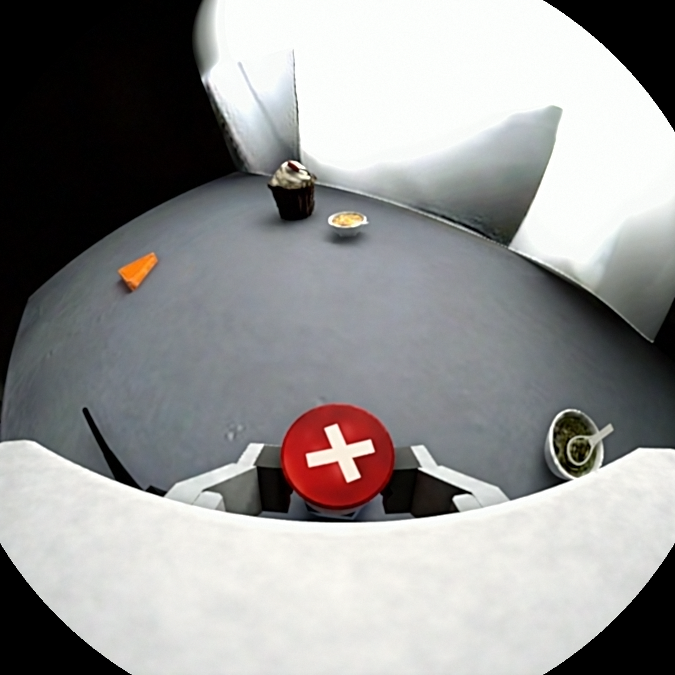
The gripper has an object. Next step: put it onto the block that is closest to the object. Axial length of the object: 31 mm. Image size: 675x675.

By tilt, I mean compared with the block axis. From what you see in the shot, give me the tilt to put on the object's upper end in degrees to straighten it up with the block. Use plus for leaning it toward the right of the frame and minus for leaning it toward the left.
-4.5°
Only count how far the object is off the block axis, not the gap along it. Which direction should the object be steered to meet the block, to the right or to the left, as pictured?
It should be steered to the left.
